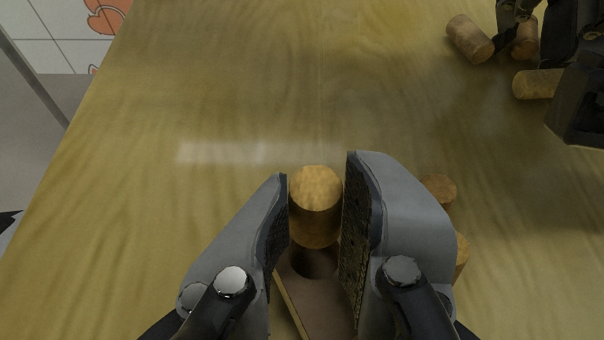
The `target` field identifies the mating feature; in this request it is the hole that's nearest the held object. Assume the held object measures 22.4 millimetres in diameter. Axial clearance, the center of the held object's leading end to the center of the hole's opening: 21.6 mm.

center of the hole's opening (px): [314, 253]
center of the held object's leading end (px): [314, 222]
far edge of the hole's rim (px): [315, 229]
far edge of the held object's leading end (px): [315, 196]
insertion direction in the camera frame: [0.02, 0.59, 0.80]
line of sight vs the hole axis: 24°
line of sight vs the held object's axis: 22°
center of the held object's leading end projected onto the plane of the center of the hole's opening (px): [314, 245]

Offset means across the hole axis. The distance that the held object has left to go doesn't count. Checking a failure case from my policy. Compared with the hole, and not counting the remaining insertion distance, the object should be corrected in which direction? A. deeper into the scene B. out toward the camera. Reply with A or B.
B

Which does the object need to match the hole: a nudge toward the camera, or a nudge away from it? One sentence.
It needs a nudge toward the camera.

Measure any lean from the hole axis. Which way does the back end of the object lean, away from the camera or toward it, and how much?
Toward the camera, 6 degrees.

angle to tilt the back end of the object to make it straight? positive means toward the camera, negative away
-6°
